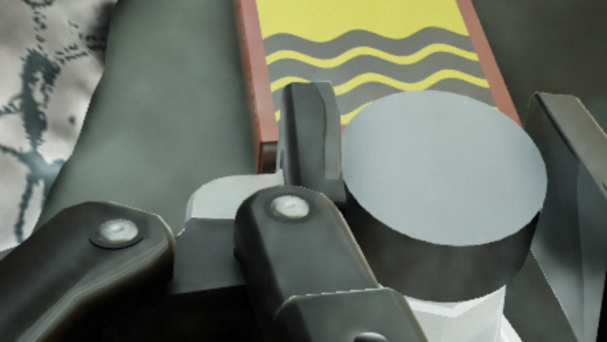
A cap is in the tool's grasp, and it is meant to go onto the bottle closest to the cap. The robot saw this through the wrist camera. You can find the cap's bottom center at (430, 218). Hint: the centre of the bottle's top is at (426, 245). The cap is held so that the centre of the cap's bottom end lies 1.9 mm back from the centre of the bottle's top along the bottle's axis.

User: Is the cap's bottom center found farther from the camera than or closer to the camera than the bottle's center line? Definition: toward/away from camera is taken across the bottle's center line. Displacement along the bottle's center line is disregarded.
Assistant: farther
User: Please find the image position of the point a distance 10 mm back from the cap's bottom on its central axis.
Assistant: (439, 171)
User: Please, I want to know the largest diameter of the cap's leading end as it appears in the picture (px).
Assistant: 203
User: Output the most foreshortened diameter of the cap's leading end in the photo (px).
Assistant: 151
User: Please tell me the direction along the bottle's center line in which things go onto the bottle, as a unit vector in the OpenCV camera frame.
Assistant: [-0.07, 0.80, 0.59]
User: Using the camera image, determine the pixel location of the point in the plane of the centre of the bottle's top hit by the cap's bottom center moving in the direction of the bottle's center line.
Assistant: (428, 226)
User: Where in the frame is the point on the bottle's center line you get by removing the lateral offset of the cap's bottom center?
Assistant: (428, 237)
